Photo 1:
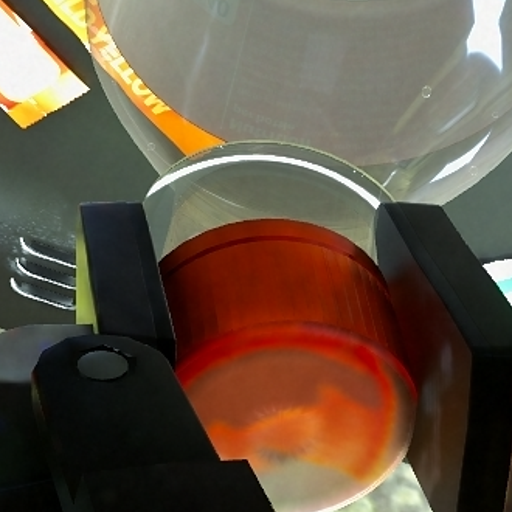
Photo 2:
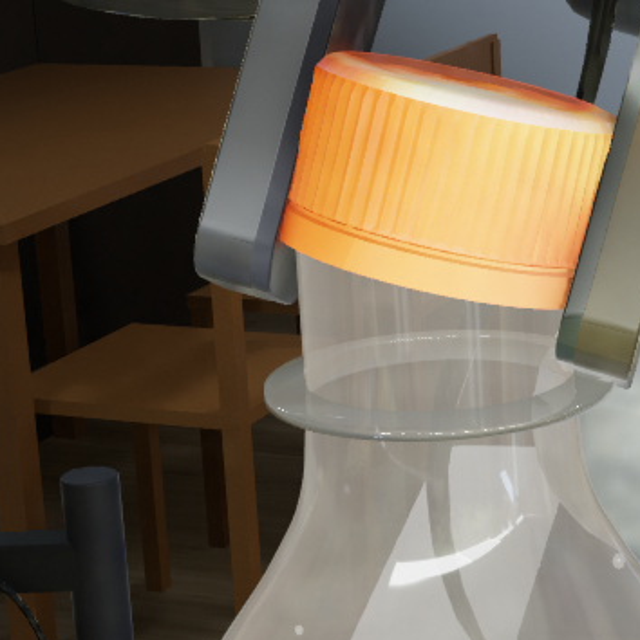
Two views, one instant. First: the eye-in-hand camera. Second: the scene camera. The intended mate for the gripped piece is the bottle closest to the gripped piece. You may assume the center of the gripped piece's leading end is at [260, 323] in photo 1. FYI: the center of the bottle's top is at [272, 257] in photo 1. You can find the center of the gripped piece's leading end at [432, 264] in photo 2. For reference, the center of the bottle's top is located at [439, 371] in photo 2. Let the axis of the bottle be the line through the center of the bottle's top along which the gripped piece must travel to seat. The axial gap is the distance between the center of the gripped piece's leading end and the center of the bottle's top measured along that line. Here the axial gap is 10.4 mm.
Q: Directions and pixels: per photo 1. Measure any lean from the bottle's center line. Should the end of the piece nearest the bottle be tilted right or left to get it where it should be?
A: right

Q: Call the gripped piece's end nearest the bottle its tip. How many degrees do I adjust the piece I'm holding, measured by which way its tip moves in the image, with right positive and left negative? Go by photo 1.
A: 14°

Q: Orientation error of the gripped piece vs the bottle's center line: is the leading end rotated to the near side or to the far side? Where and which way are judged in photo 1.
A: Far side

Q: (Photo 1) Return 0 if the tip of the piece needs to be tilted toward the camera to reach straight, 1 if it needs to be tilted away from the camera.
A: 0

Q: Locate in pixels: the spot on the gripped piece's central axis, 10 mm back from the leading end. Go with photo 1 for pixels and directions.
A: [272, 385]

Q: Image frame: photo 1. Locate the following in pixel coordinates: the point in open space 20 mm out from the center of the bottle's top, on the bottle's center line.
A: [249, 385]

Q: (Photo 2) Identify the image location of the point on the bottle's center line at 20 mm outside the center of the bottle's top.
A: [429, 160]

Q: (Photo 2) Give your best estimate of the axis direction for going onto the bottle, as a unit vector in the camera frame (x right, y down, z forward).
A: [0.05, 0.95, 0.30]

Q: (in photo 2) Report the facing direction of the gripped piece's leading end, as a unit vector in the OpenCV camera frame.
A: [-0.21, 0.95, 0.24]

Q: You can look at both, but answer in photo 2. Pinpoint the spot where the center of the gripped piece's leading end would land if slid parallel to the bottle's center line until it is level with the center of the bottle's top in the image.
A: [437, 372]

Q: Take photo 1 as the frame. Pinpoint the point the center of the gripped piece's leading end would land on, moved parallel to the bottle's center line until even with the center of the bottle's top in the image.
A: [271, 259]
